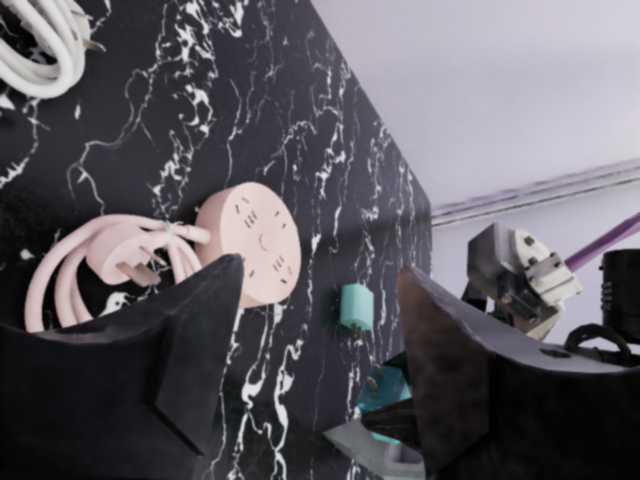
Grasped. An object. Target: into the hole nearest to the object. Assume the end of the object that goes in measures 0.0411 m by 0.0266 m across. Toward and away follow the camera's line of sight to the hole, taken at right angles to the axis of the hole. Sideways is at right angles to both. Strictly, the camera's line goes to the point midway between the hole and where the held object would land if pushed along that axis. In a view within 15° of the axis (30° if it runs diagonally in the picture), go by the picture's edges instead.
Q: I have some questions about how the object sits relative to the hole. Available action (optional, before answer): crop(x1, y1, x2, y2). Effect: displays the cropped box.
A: crop(340, 340, 480, 480)
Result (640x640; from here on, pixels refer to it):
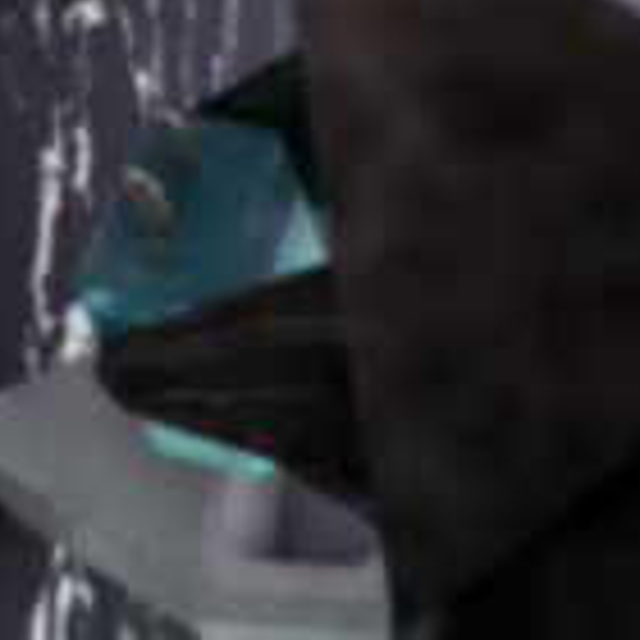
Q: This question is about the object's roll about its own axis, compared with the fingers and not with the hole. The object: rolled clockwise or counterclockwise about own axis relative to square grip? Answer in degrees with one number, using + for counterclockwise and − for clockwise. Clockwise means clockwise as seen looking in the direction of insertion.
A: -10
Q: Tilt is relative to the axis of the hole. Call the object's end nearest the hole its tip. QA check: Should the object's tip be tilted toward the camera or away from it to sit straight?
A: The tip should be tilted 2° away from the camera.
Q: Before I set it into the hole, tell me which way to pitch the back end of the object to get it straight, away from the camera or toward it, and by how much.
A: Toward the camera by 2°
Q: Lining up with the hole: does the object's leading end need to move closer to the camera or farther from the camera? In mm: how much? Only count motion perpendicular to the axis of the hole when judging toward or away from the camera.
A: Closer, 2 mm
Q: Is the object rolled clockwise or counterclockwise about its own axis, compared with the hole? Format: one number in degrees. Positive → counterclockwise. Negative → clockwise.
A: -9
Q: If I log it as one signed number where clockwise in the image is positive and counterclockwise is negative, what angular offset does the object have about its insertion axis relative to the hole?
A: 9°
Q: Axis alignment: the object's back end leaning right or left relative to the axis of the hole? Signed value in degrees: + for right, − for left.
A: 11
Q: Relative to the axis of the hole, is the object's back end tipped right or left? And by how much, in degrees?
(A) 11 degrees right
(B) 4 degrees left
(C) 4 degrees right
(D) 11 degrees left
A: A
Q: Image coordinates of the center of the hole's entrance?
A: (312, 437)
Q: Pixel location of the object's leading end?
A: (247, 371)
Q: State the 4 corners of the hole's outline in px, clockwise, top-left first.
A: (251, 320), (401, 321), (381, 569), (218, 558)
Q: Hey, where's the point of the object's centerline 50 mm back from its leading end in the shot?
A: (168, 188)
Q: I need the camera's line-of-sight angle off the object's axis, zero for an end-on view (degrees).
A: 38 degrees
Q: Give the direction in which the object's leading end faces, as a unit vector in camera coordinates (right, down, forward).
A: [0.35, 0.82, 0.46]
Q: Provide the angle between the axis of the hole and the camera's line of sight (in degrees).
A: 32 degrees
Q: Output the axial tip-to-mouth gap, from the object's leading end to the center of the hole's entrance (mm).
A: 26 mm
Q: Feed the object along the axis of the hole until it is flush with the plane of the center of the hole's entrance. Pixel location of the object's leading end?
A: (300, 436)
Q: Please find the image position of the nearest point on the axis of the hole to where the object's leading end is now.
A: (259, 371)
